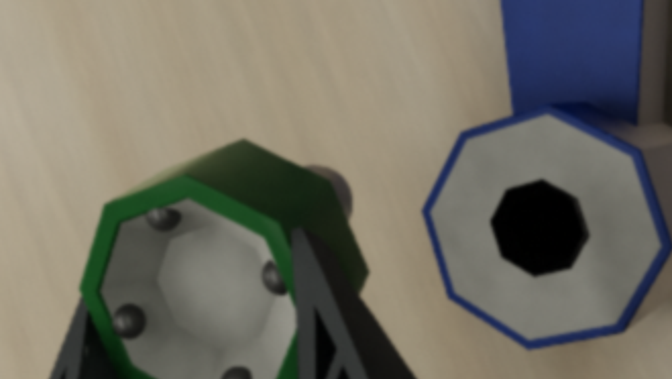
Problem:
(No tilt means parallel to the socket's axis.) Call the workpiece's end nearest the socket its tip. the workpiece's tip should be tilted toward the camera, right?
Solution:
yes

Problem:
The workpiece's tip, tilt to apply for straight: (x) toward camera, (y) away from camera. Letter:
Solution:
x

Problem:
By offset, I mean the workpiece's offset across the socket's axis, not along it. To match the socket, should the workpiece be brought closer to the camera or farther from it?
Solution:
Closer

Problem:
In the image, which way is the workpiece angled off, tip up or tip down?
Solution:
Tip up

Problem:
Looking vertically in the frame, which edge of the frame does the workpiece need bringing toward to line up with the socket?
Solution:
The bottom edge

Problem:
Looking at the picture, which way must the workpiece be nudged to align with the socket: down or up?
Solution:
Down
